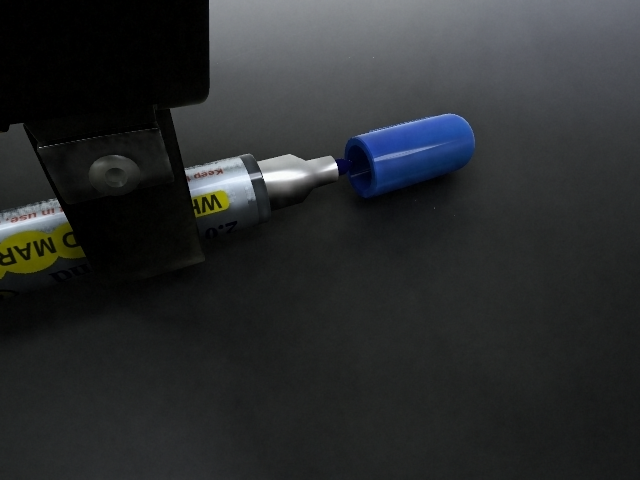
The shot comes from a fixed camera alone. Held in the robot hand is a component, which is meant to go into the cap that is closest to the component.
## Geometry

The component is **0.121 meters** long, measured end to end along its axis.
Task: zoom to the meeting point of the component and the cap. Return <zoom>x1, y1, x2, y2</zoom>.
<zoom>250, 100, 400, 250</zoom>
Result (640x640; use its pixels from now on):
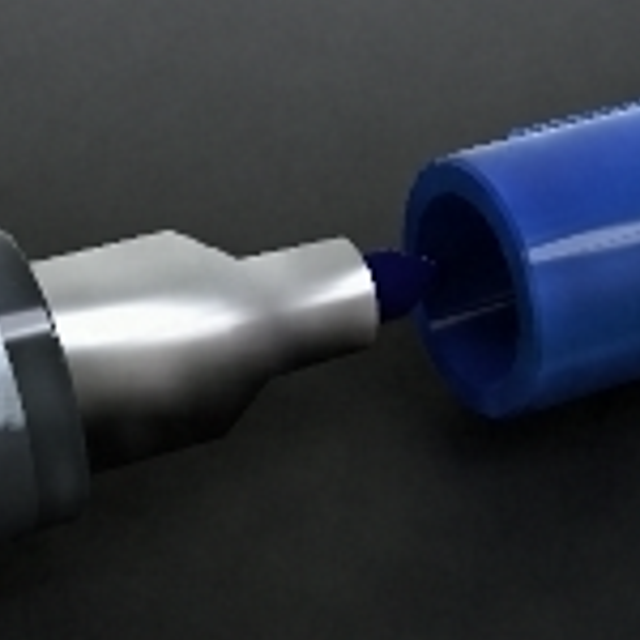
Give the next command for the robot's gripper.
It's lined up and straight, so push it straight in.
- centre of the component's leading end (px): (438, 271)
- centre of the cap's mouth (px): (465, 292)
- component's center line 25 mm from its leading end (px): (74, 366)
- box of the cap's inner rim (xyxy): [416, 192, 518, 389]
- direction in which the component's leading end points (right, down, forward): [0.90, -0.29, 0.32]
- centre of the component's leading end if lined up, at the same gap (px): (438, 299)
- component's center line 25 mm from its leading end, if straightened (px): (75, 371)
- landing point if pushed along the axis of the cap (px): (464, 264)
